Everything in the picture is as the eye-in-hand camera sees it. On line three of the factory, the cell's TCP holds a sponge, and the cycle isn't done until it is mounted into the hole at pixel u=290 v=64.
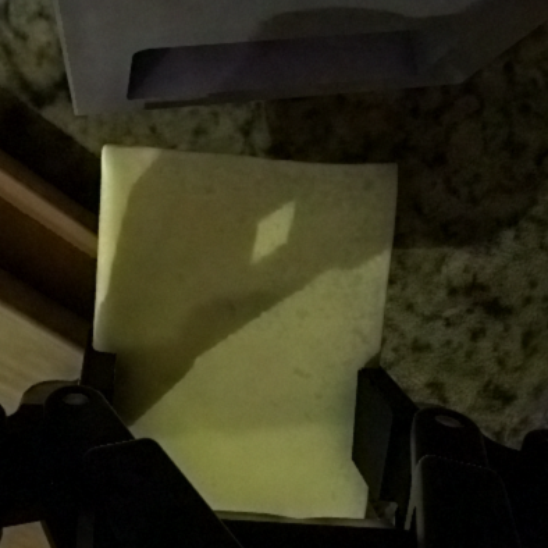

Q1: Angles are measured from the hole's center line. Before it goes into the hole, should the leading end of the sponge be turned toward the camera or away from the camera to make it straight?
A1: away
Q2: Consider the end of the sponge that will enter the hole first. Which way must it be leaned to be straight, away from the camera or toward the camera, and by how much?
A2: Away from the camera, 10°
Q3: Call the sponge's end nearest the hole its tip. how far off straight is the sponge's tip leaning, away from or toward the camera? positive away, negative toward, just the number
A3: -10°
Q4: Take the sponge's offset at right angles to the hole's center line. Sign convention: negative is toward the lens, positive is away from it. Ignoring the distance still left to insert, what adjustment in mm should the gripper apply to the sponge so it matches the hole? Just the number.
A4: -16.3
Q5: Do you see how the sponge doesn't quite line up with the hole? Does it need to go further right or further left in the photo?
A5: It needs to go further right.
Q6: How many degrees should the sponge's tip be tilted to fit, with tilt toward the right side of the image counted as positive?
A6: -12°
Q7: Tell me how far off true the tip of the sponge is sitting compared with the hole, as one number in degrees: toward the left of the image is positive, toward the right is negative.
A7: -12°
